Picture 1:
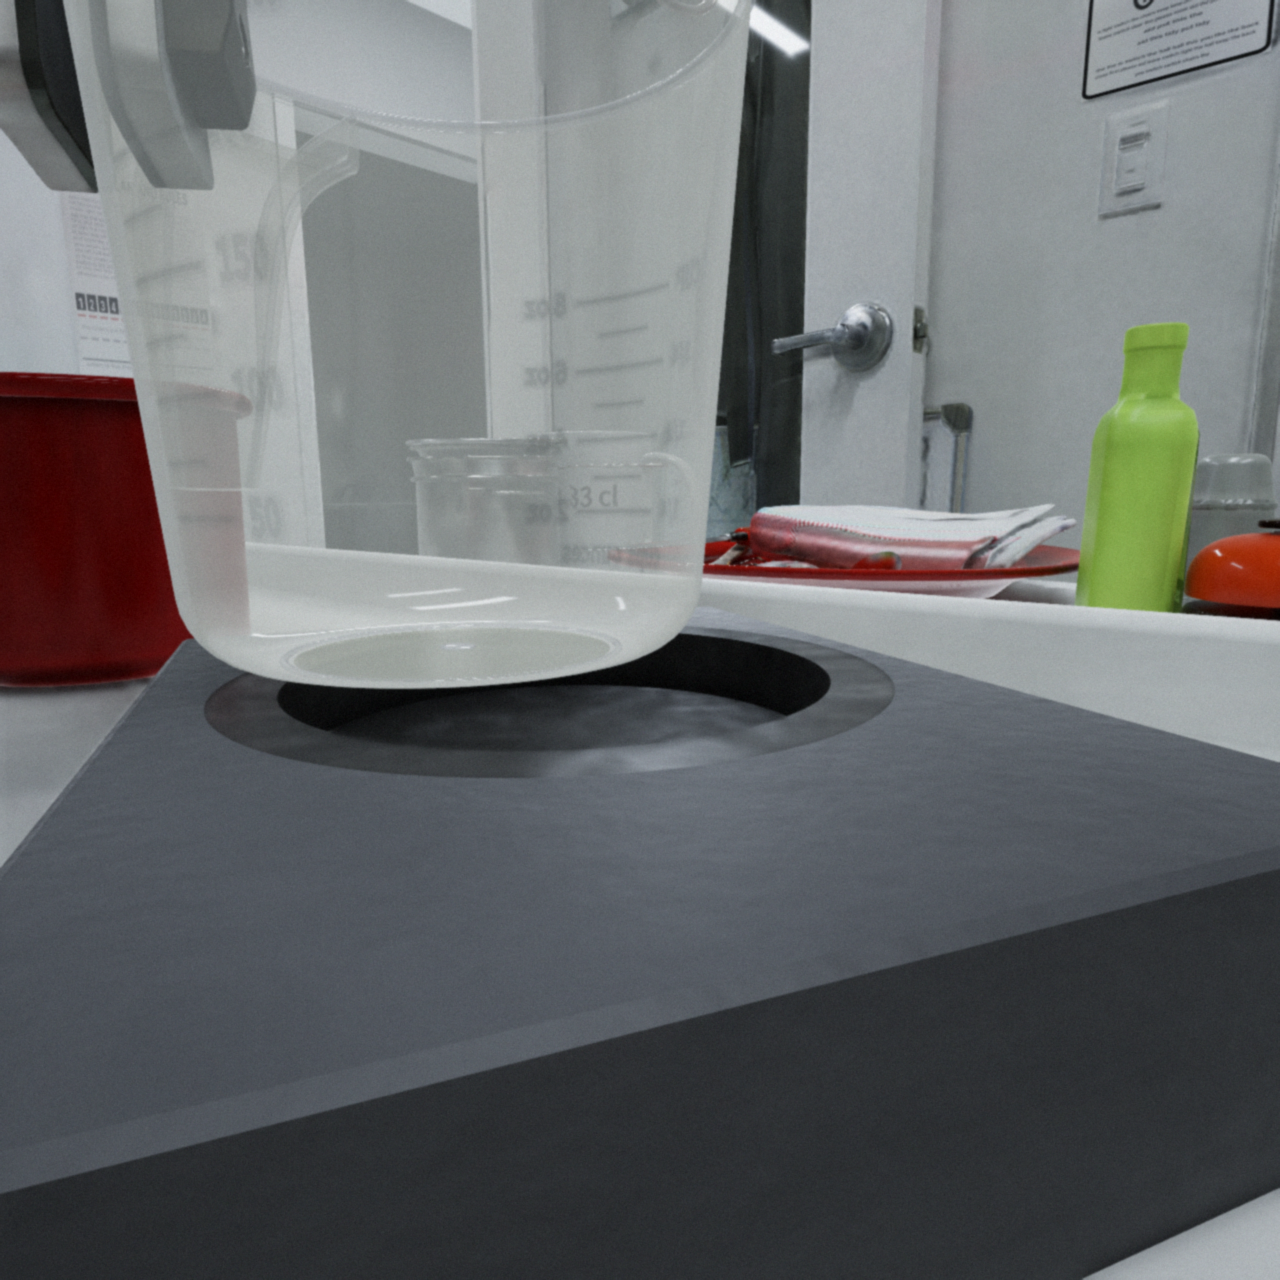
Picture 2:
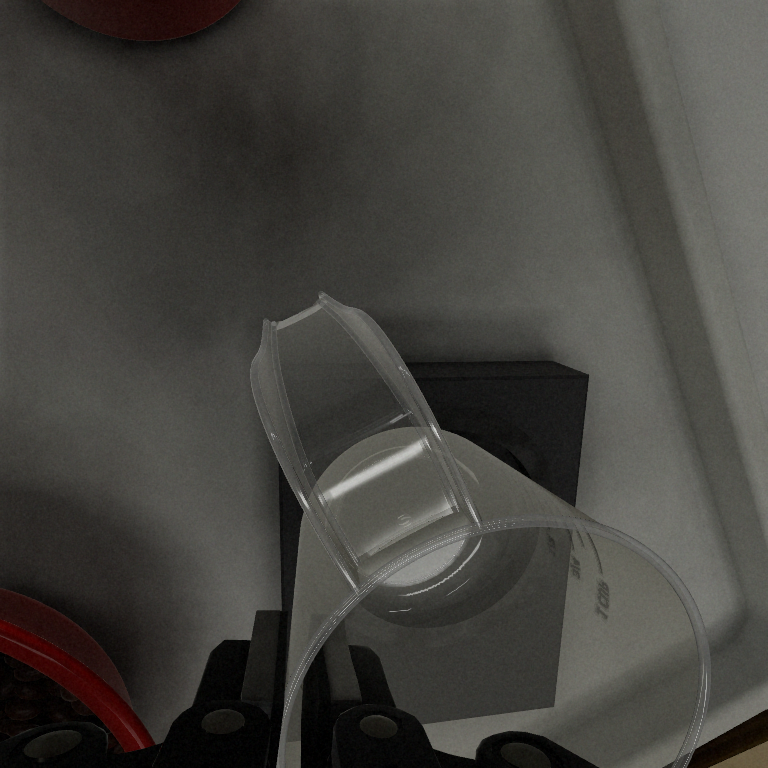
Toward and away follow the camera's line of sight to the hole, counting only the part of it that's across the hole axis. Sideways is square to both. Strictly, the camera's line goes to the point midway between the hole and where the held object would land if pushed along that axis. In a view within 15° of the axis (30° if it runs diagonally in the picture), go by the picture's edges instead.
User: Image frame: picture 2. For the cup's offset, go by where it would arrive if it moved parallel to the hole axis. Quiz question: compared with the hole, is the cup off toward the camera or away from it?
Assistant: Toward it

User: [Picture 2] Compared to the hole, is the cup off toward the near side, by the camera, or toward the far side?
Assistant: Toward the near side, 12 mm.

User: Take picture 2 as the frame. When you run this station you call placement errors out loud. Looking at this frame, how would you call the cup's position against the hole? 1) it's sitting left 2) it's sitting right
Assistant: 1

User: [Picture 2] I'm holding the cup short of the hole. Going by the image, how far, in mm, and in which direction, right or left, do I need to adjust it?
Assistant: 8 mm, right
